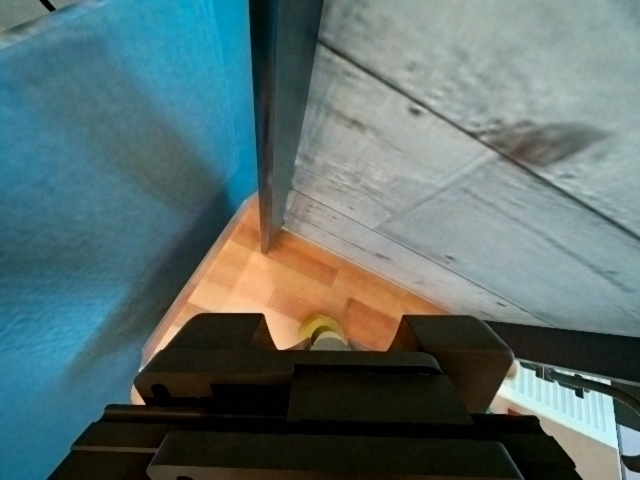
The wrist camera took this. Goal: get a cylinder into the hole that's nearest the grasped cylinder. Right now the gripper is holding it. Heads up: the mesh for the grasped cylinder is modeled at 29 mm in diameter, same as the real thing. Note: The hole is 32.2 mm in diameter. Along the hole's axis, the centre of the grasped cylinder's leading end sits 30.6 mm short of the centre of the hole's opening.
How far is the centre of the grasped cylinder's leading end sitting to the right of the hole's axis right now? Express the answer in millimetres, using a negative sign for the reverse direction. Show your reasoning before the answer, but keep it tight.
Leading end at [329, 347], hole at [324, 340]
Gap along the axis ≈ 30.6 mm
Pushed straight in, it lands at [321, 340]
Its miss has a component of 2.6 px to the left
Scale that way ≈ 0.83 px/mm
Offset = 2.6 / 0.83 = 3.1 mm
Final answer: -3.1

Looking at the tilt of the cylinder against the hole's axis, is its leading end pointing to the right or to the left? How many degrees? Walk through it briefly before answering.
Leading end at [329, 347]
20 mm back along its center line: [329, 349]
If it were straight, that would be at [335, 352]
The difference has a component of 5.8 px to the left
At about 1.05 px/mm, that's 5.8 / 1.05 = 5.5 mm
Its rear end leans asin(5.5 / 20) = 16° that way, so its leading end points to the right
Final answer: right, 16 degrees

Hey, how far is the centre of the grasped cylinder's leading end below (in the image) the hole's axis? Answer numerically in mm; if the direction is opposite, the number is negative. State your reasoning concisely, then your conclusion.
Leading end at [329, 347], hole at [324, 340]
Gap along the axis ≈ 30.6 mm
Pushed straight in, it lands at [321, 340]
Its miss has a component of 0.1 px toward the bottom of the picture
Scale that way ≈ 0.95 px/mm
Offset = 0.1 / 0.95 = 0.1 mm
Final answer: 0.1
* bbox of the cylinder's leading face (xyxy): [314, 331, 343, 364]
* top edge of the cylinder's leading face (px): [328, 331]
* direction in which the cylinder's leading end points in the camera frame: [0.04, 0.39, 0.92]
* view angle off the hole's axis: 19 degrees
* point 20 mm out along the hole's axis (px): [329, 344]
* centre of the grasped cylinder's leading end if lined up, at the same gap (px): [332, 346]
